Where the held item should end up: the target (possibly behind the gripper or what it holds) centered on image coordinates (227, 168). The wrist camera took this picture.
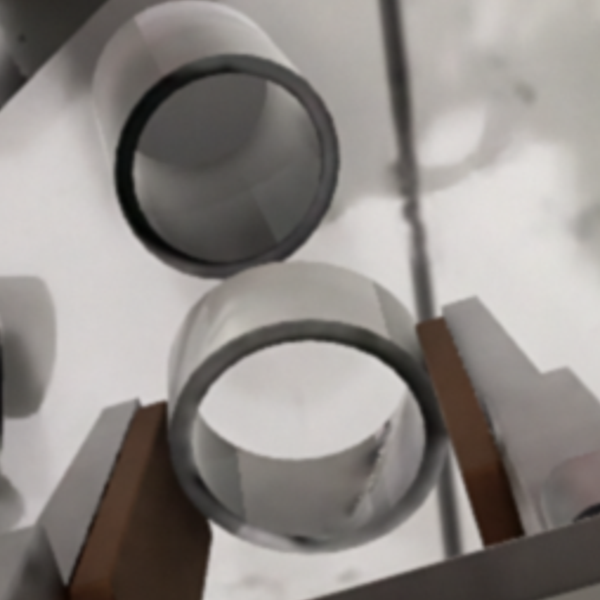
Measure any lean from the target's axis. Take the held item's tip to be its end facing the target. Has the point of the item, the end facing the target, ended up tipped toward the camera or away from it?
Toward the camera

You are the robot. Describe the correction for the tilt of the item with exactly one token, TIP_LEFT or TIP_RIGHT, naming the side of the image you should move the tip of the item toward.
TIP_LEFT

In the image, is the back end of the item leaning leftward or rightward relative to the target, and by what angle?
Leftward, 4°

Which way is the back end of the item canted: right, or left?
It's canted left.

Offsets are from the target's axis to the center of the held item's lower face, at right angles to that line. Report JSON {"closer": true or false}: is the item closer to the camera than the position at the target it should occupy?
{"closer": false}

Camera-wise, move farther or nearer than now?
Nearer

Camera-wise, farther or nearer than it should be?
Farther
